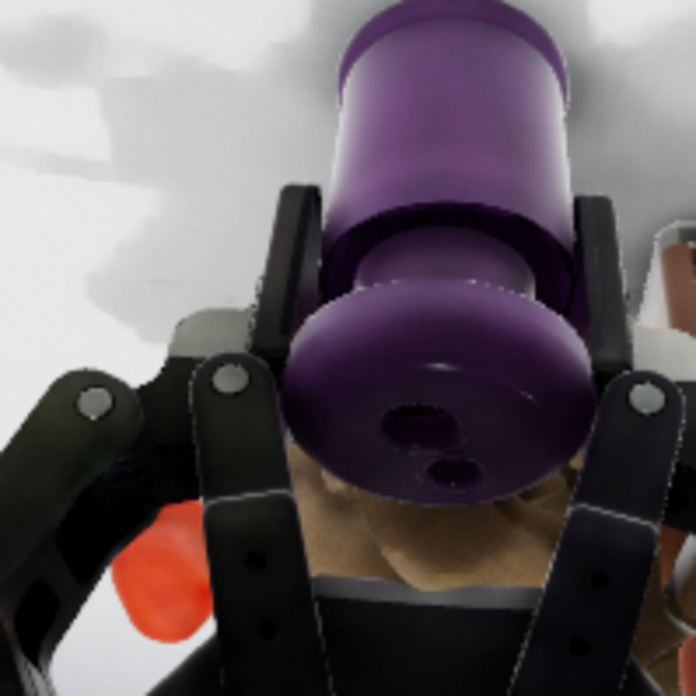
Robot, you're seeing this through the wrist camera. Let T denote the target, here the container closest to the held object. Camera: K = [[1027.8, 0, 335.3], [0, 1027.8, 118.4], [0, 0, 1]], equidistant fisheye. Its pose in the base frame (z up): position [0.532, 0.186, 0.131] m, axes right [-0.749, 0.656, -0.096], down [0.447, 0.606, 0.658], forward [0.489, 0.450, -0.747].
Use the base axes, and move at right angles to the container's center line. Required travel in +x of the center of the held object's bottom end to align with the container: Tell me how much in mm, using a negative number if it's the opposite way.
0.8

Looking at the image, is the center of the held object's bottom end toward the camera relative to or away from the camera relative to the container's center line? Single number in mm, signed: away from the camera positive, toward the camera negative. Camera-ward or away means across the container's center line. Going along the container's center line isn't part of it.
-1.9

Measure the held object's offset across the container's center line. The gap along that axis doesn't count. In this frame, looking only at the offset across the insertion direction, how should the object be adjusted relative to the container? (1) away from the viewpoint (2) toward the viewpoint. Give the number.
1

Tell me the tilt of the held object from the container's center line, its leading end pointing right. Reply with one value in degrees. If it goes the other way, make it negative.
1

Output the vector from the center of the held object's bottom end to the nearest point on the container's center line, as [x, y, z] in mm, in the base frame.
[0.8, 1.8, 0.0]

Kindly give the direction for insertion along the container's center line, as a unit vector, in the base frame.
[0.00, 0.00, -1.00]

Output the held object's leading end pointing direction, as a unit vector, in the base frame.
[0.00, 0.04, -1.00]

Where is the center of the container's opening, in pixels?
(447, 292)

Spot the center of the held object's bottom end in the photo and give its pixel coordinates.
(444, 289)

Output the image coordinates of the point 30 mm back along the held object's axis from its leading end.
(434, 446)

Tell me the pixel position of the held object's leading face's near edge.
(446, 226)

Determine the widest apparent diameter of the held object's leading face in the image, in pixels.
179 px

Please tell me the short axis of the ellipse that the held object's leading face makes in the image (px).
118 px

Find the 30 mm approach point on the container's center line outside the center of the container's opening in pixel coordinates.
(442, 450)

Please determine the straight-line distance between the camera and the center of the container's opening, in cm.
16.8 cm

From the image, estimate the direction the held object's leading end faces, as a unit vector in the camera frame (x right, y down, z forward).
[0.12, -0.63, 0.77]

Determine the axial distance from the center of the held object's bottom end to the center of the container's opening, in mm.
1.1 mm

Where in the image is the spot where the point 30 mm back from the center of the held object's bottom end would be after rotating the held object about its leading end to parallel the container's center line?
(438, 450)
